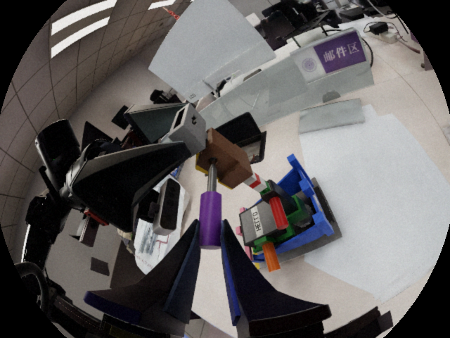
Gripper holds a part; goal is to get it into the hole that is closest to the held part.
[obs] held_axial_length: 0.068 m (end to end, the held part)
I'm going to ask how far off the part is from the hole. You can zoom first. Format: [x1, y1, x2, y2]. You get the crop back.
[150, 110, 250, 210]
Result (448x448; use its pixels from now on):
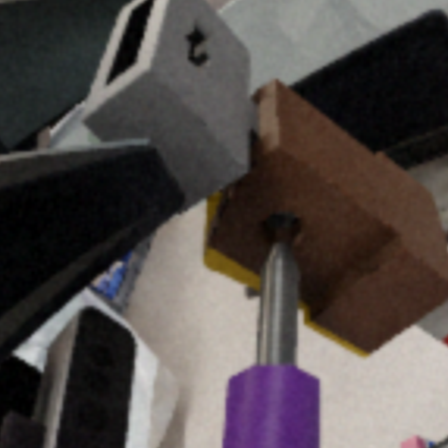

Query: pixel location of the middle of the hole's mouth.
[281, 229]

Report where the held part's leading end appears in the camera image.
[281, 247]

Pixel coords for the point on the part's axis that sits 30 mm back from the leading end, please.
[275, 387]

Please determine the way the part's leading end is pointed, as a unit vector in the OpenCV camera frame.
[-0.01, -0.78, 0.63]

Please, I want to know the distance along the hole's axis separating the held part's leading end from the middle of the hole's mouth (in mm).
1 mm

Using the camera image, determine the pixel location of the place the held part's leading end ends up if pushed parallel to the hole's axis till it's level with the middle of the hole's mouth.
[281, 243]

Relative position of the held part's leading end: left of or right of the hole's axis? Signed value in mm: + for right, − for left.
0

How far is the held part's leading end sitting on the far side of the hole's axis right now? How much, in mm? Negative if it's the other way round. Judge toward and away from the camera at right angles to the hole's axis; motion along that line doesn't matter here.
3

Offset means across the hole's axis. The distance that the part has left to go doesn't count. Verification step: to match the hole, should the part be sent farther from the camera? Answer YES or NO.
NO

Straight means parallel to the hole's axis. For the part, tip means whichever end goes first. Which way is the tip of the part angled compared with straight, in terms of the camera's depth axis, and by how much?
Toward the camera, 7°

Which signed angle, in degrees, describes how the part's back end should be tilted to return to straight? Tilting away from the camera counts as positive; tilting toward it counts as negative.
-7°

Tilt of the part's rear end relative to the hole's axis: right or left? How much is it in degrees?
Left, 5°
